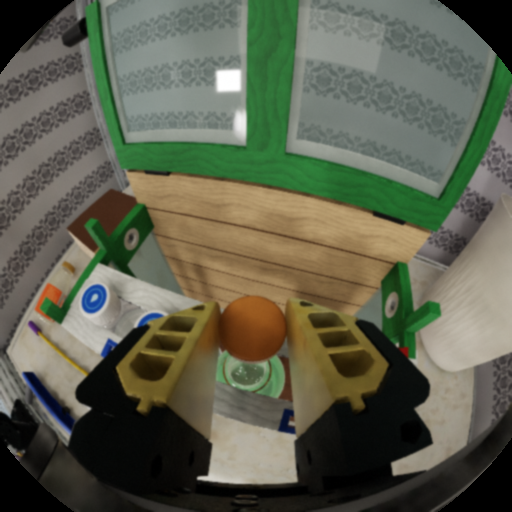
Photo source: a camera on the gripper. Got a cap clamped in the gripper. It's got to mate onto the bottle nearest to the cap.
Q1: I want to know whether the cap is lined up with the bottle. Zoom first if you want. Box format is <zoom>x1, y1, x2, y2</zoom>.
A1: <zoom>180, 290, 320, 430</zoom>
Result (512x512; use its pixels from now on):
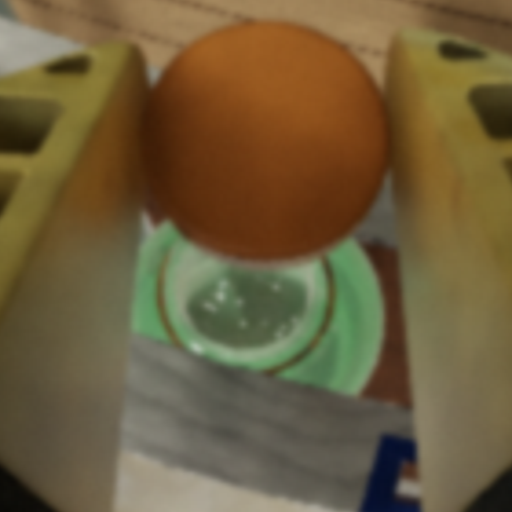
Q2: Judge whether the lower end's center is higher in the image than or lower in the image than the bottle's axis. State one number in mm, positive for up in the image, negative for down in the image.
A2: 13.0
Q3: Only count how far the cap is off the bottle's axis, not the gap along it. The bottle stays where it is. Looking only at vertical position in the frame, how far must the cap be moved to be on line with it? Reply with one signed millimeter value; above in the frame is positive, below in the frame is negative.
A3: -13.0 mm
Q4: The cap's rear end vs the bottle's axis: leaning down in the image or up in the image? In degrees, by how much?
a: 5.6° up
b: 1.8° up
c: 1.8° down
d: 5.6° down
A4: d
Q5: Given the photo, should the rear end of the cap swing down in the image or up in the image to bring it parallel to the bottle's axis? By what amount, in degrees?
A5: Up, 5.6°
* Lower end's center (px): (266, 156)
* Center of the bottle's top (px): (243, 281)
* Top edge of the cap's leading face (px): (267, 48)
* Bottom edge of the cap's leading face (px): (265, 270)
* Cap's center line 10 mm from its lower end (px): (265, 139)
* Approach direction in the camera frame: [-0.02, 0.61, 0.79]
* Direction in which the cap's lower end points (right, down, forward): [0.00, 0.53, 0.85]
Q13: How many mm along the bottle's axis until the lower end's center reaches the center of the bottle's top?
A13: Can't tell exactly from nearly end-on: probably 18 to 32 mm. A look from the side would help.
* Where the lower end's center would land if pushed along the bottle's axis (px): (264, 203)
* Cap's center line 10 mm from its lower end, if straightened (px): (267, 131)
